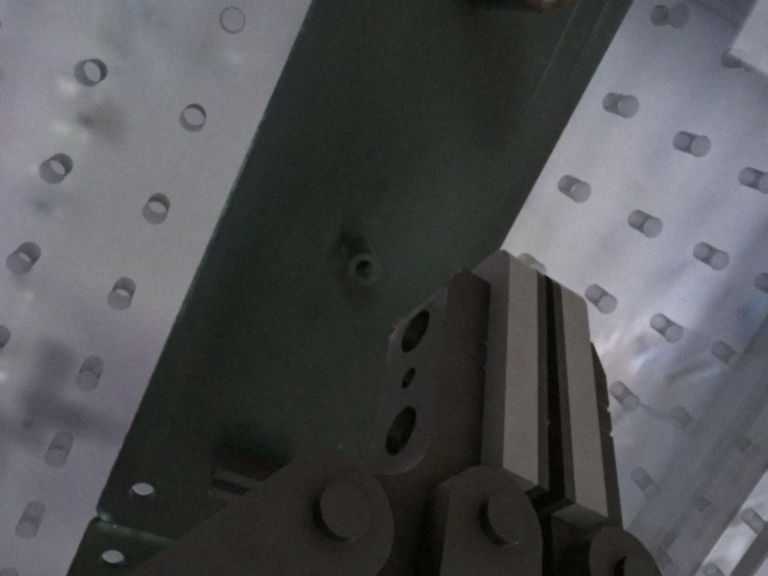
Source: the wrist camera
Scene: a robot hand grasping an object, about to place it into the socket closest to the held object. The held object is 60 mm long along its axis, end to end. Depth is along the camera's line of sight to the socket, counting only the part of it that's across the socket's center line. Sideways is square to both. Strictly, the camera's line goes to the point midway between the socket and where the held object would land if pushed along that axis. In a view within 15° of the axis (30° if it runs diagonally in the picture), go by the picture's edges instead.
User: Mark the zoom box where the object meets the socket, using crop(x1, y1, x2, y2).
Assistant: crop(320, 230, 430, 340)
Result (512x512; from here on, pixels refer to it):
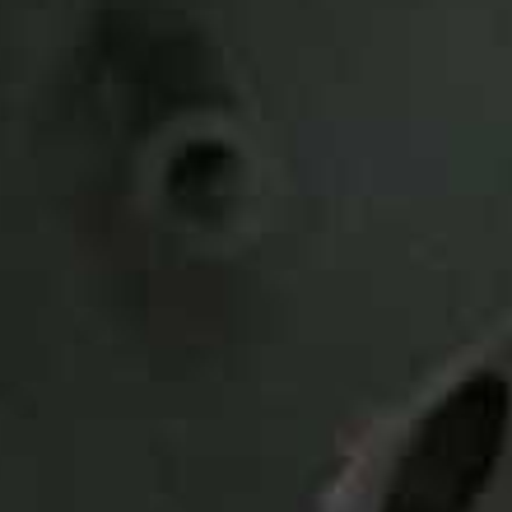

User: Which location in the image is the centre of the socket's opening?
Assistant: (206, 182)

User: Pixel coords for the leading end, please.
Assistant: (358, 426)

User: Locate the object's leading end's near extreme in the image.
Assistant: (346, 401)

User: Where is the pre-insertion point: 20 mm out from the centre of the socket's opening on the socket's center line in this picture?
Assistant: (268, 320)

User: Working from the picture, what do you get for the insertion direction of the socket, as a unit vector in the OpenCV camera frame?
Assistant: [-0.17, -0.34, 0.92]

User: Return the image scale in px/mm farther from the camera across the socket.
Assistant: 18.1

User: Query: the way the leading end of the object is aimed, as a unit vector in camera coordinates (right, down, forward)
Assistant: [-0.29, -0.16, 0.94]

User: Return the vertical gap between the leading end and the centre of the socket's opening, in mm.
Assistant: 34.4 mm

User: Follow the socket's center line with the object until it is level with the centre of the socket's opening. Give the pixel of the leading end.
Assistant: (236, 170)

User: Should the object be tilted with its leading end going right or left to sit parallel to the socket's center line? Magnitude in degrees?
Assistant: Hard to tell from this view: probably between 30° left and 35° right. A closer look or another angle would help.

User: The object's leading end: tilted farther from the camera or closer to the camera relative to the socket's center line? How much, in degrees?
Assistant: Can't tell exactly from this view: somewhere between 21° closer and 43° farther. A closer look or another angle would help.

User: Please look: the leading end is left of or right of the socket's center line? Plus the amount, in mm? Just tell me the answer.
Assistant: Right, 1.7 mm

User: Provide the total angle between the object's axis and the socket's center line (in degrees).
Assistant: 13°
